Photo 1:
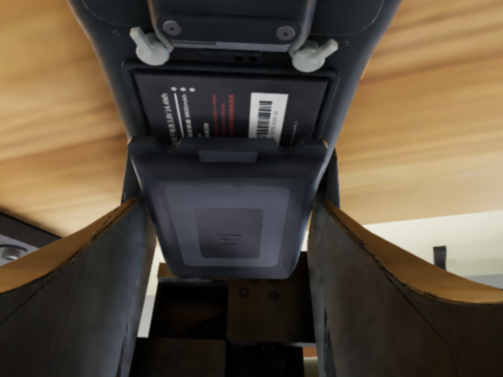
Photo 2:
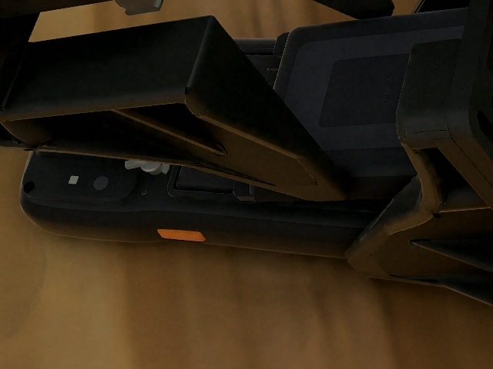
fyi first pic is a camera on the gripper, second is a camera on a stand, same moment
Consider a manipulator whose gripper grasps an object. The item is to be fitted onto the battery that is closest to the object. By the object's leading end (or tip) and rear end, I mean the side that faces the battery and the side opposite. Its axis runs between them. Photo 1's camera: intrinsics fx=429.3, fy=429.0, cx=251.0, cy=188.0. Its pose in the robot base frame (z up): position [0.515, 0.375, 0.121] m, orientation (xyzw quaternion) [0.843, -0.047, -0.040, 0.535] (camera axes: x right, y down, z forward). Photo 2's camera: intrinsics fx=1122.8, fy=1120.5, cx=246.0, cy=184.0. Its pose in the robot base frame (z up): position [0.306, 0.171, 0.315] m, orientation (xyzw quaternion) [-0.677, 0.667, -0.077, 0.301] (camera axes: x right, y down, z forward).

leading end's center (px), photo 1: (230, 215)
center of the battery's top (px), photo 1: (232, 152)
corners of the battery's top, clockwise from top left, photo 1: (132, 75), (331, 84), (292, 200), (169, 195)
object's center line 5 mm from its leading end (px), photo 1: (230, 227)
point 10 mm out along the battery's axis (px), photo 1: (230, 180)
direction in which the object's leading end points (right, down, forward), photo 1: [0.00, -0.82, 0.57]
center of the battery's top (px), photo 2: (308, 121)
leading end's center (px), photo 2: (400, 106)
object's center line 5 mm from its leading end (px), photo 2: (394, 96)
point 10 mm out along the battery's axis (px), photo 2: (299, 101)
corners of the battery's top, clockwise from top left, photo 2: (218, 49), (445, 57), (412, 203), (173, 183)
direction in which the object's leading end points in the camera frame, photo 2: [0.44, 0.52, 0.73]
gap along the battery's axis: 10.3 mm
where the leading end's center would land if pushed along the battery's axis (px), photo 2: (407, 126)
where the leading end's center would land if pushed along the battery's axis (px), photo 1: (231, 191)
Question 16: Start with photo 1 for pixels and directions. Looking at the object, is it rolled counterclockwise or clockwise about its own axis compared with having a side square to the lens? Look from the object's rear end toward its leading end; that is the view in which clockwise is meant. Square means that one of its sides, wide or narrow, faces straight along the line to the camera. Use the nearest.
counterclockwise
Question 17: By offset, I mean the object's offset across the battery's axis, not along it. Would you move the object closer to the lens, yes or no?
Yes
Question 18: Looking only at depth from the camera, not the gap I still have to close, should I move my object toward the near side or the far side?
Toward the near side.
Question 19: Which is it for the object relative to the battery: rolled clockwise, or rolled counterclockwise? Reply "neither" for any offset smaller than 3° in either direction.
neither
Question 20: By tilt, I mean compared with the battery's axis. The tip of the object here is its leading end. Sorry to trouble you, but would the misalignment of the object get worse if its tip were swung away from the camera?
Yes
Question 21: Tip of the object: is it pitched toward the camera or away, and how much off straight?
Away, 9°
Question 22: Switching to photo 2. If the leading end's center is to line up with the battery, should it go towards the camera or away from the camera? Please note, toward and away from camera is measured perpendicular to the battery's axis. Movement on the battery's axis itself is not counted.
away
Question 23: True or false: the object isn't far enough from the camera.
True
